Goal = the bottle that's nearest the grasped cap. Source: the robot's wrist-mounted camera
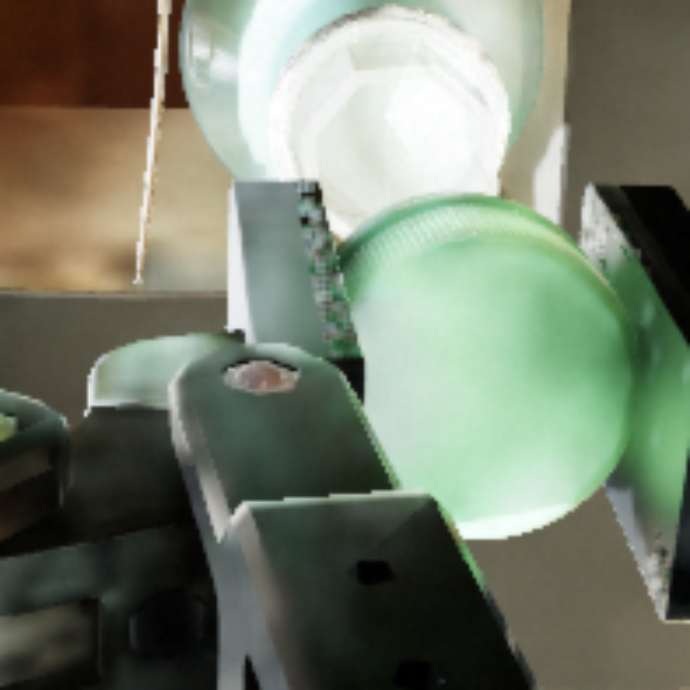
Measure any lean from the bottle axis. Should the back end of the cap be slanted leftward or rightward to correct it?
It should be slanted leftward.

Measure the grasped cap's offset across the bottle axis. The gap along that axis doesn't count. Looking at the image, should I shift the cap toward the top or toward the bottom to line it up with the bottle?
Shift it toward the top of the image.

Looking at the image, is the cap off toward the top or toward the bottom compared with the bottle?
It's off toward the bottom of the image.

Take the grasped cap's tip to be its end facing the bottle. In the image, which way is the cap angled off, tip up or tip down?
Tip down

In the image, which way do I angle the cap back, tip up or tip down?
Tip up

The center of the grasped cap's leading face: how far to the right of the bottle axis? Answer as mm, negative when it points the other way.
+2

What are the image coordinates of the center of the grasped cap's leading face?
(447, 330)

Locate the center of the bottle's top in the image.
(399, 163)

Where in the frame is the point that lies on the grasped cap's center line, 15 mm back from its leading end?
(478, 379)

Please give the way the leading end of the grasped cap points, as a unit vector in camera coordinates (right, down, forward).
[-0.05, -0.28, 0.96]

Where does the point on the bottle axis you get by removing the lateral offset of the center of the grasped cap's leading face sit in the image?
(426, 247)

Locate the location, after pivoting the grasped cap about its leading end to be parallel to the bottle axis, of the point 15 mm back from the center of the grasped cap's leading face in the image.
(465, 388)
